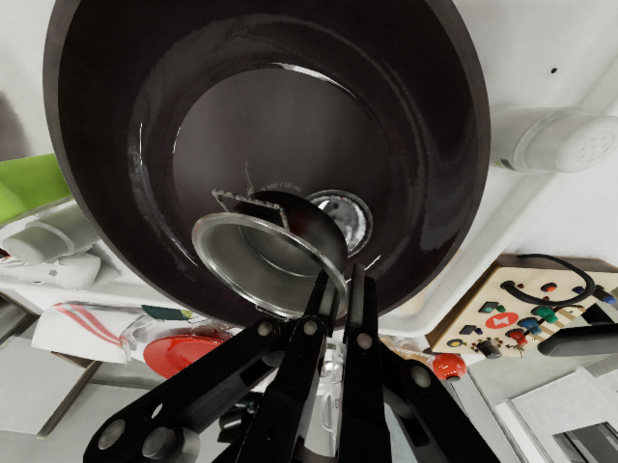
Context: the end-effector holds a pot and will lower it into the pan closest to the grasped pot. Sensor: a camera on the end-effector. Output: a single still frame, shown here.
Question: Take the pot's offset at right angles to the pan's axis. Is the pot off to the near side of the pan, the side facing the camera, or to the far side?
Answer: near
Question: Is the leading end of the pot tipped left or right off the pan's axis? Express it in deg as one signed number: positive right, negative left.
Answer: 12
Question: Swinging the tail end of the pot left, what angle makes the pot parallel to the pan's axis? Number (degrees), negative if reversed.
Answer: -12
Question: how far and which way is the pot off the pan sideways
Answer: 15.4 mm right
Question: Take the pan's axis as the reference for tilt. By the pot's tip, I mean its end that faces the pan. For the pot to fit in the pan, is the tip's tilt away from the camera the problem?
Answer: No
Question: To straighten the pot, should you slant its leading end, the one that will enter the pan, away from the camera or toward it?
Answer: away
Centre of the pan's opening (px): (272, 231)
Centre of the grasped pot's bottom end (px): (290, 240)
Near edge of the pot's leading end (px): (302, 196)
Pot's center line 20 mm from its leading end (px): (278, 260)
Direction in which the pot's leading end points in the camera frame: [0.33, -0.66, 0.67]
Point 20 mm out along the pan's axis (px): (266, 245)
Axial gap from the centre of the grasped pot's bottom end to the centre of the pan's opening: 15.2 mm
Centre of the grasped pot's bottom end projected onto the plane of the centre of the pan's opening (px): (292, 229)
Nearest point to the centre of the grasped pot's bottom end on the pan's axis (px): (268, 242)
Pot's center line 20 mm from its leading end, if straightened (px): (286, 257)
